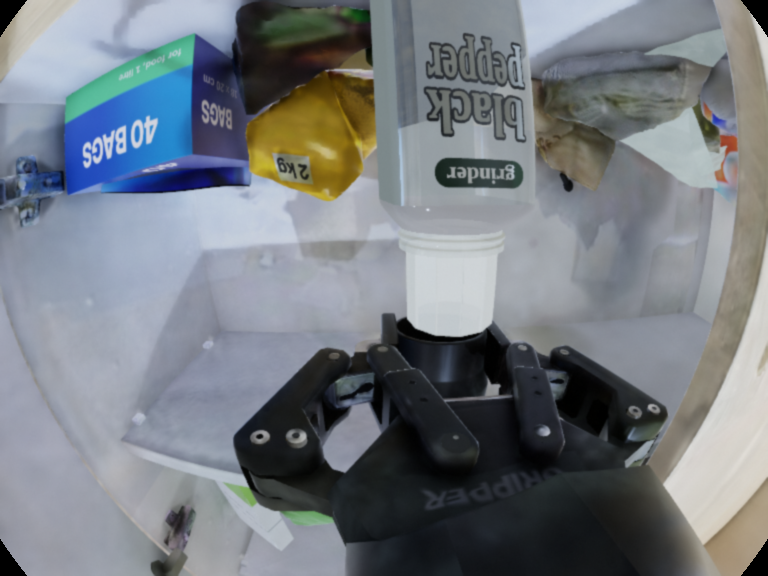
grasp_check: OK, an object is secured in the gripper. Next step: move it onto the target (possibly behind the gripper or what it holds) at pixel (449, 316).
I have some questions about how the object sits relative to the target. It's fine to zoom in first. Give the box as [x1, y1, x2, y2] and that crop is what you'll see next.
[330, 240, 520, 430]
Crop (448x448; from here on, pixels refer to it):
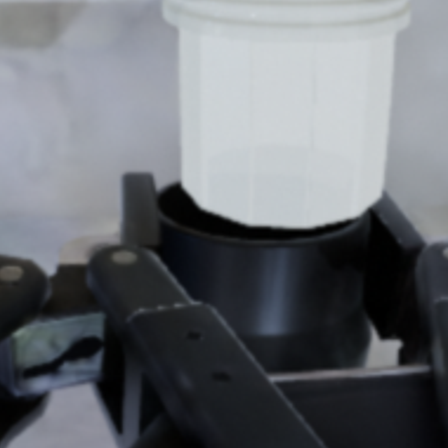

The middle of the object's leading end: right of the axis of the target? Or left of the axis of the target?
left
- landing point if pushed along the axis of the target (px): (259, 178)
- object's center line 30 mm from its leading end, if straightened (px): (253, 318)
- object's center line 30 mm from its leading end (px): (251, 328)
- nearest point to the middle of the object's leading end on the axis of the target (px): (281, 203)
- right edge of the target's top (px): (382, 183)
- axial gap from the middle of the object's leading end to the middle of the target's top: 5.5 mm
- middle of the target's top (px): (282, 180)
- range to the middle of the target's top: 15.4 cm
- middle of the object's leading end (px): (258, 202)

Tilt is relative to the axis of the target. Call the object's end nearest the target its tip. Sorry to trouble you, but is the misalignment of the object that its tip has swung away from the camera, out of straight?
Yes
